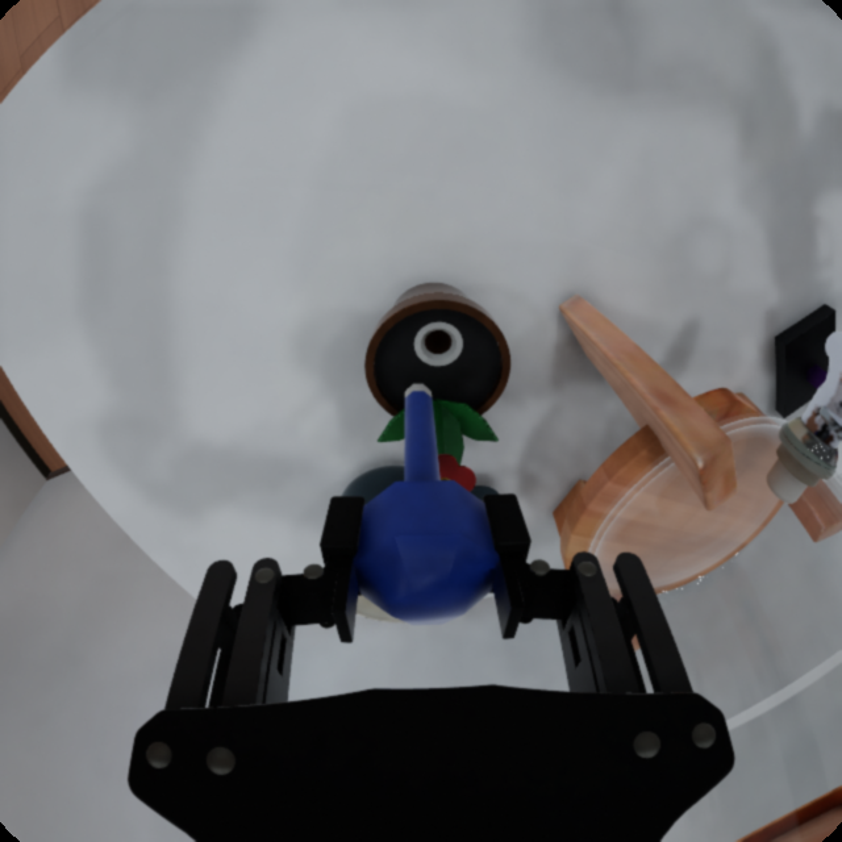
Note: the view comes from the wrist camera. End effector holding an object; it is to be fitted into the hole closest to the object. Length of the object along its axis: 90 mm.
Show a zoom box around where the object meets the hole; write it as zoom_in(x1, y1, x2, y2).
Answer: zoom_in(360, 290, 550, 480)
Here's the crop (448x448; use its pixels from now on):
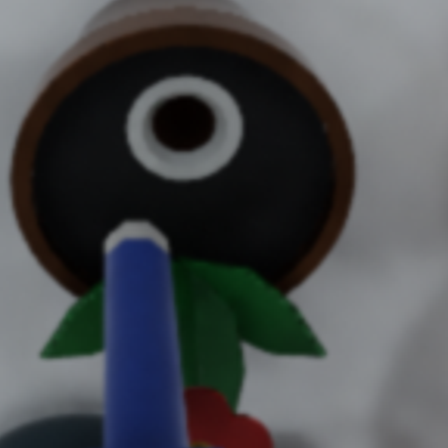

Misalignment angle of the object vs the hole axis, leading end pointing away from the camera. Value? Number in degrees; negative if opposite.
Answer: +1

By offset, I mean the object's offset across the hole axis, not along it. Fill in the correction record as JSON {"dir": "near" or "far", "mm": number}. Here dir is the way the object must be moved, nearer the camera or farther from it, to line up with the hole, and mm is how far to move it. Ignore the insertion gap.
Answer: {"dir": "near", "mm": 4.4}

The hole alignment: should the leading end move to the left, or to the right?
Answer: right

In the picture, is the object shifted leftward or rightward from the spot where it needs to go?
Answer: It's shifted leftward.

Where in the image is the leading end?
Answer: [135, 243]

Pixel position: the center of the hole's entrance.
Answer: [184, 129]

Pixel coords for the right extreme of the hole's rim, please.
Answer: [224, 127]

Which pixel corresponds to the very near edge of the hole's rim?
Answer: [182, 93]

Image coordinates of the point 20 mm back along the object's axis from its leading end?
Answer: [139, 313]

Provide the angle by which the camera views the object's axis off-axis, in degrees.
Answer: 31

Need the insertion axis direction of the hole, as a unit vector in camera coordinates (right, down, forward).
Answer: [-0.01, -0.58, 0.81]

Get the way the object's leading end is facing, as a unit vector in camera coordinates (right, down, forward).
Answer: [-0.03, -0.57, 0.82]

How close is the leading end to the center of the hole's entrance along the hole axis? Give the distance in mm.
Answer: 33.3 mm

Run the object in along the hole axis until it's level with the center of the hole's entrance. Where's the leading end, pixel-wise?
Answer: [134, 153]
